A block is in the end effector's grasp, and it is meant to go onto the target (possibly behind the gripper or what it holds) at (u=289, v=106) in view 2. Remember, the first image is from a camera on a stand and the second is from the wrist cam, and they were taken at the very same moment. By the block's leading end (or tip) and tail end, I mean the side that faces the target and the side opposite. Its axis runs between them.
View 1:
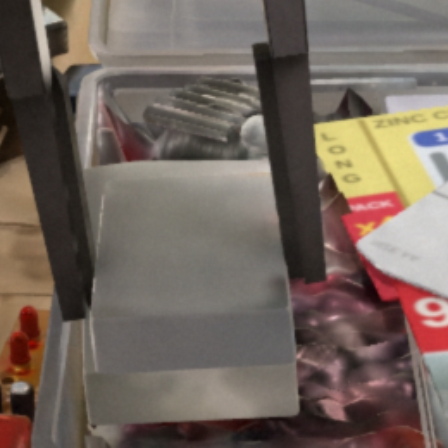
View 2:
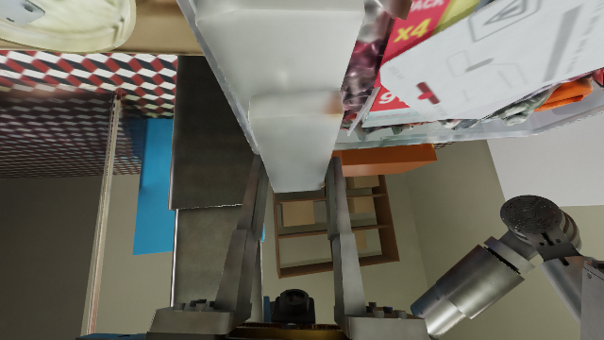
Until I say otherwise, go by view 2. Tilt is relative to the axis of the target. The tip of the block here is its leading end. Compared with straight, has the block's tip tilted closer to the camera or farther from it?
Farther from the camera.
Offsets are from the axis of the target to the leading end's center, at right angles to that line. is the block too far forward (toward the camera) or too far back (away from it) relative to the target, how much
too far back, 30.1 mm
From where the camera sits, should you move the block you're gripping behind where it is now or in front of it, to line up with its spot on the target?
In front
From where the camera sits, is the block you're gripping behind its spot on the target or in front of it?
Behind
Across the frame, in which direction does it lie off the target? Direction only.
right
